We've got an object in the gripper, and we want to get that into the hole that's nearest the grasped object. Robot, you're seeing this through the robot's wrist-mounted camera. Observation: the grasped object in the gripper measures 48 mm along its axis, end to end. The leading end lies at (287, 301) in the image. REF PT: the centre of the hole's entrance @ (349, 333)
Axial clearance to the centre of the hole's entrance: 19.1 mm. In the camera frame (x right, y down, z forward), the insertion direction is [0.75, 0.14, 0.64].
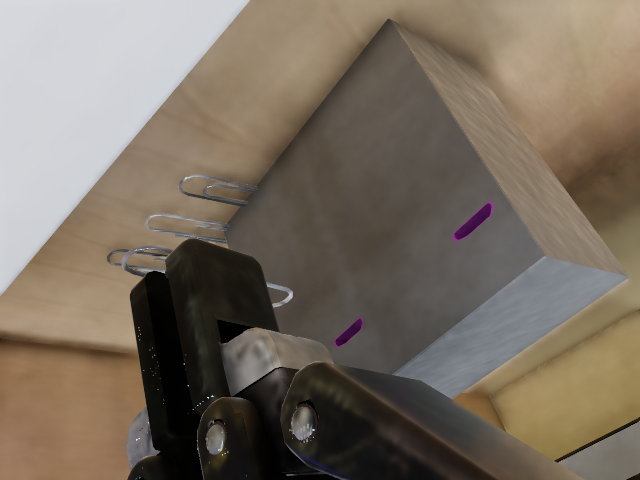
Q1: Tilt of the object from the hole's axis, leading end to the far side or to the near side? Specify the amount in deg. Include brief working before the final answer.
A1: Leading end at (287, 301)
30 mm back along its center line: (194, 276)
If it were straight, that would be at (183, 290)
The difference has a component of 7.9 px to the near side
At about 2.17 px/mm, that's 7.9 / 2.17 = 3.6 mm
Its rear end leans asin(3.6 / 30) = 7° that way, so its leading end points to the far side
So: Far side, 7°

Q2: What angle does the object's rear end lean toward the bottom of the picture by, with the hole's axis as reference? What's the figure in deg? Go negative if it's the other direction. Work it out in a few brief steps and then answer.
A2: Leading end at (287, 301)
30 mm back along its center line: (194, 276)
If it were straight, that would be at (183, 290)
The difference has a component of 15.1 px toward the top of the picture
At about 4.45 px/mm, that's 15.1 / 4.45 = 3.4 mm
Its rear end leans asin(3.4 / 30) = 7° that way, so its leading end points toward the bottom of the picture
So: -7

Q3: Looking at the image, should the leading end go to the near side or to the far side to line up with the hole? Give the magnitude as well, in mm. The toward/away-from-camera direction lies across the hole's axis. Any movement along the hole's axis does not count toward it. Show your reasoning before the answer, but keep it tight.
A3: Leading end at (287, 301), hole at (349, 333)
Gap along the axis ≈ 19.1 mm
Pushed straight in, it lands at (341, 306)
Its miss has a component of 9.4 px to the far side
Scale that way ≈ 2.49 px/mm
Offset = 9.4 / 2.49 = 3.8 mm
So: Near side, 3.8 mm

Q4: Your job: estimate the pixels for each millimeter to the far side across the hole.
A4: 2.5

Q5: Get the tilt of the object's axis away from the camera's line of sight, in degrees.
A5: 46°

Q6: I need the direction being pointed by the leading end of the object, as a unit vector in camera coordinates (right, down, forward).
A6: [0.66, 0.26, 0.71]

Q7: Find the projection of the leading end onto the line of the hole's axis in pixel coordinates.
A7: (294, 330)
